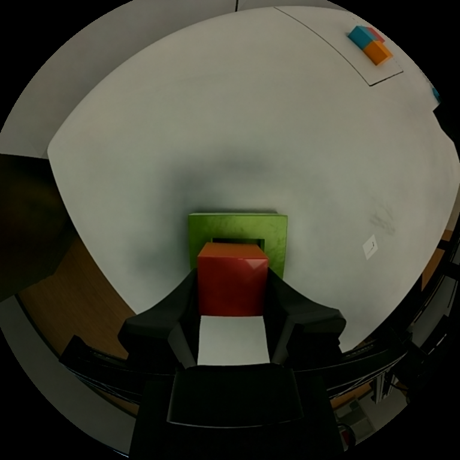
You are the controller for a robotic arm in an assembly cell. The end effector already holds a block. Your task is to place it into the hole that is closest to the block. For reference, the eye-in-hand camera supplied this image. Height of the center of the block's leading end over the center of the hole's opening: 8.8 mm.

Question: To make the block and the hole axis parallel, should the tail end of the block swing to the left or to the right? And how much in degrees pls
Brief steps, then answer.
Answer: Leading end at [231, 267]
30 mm back along its center line: [232, 282]
If it were straight, that would be at [232, 284]
The difference has a component of 0.2 px to the left
At about 1.57 px/mm, that's 0.2 / 1.57 = 0.1 mm
Its tail end leans asin(0.1 / 30) = 0° that way
=> 0°

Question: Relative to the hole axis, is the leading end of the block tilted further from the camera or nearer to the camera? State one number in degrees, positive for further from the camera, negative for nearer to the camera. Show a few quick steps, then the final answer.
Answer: If it were straight, the block would be seen about 22° from end-on
It's seen about 19° from end-on
Its tail end leans 22 - 19 = 3° nearer to the camera, so its leading end points further from the camera
=> 3

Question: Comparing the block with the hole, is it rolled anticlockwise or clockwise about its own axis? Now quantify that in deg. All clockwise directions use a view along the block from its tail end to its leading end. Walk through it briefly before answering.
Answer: Across its leading end, its midline runs from [206, 266] to [255, 268]
Matched to the hole, that would run from [206, 267] to [255, 267]
So it's rolled about 2° clockwise
=> clockwise, 2°
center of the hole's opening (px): [237, 263]
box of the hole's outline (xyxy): [210, 237, 264, 287]
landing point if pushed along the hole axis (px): [230, 263]
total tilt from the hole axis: 3°
